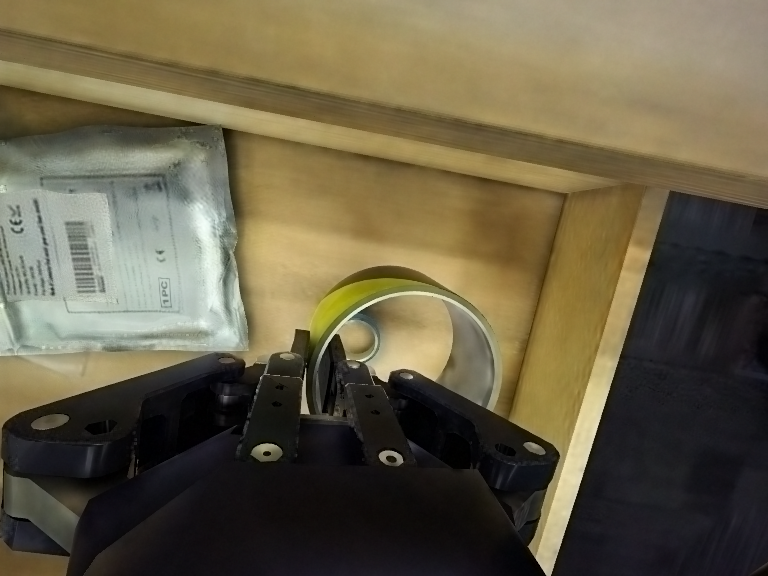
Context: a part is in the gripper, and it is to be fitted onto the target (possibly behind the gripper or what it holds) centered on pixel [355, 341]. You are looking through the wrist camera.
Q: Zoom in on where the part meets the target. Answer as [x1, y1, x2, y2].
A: [230, 200, 500, 470]
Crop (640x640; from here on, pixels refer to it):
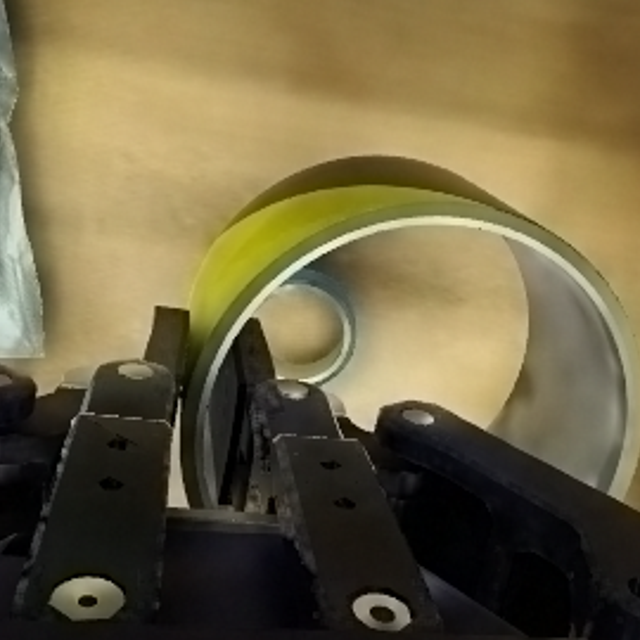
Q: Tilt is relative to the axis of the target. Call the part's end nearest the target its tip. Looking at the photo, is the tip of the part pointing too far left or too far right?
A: It's pointing too far left.
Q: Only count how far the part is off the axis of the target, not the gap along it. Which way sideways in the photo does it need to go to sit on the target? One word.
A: left
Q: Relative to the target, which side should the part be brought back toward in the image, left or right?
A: Left
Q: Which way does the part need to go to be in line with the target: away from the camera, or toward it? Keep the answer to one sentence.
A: It needs to go away from the camera.
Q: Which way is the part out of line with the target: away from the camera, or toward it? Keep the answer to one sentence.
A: It is out of line toward the camera.
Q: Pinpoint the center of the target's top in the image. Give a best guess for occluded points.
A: [297, 335]
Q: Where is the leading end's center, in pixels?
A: [370, 336]
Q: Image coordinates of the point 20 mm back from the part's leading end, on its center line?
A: [387, 368]
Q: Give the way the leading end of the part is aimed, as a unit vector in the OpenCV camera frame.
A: [-0.18, -0.20, 0.96]
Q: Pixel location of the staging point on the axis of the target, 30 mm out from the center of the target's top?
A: [289, 372]
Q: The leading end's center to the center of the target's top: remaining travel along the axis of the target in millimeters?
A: 50 mm
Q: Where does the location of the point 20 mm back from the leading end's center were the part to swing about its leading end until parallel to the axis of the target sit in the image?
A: [371, 366]
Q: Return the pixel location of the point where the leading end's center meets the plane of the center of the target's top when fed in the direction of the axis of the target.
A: [368, 280]
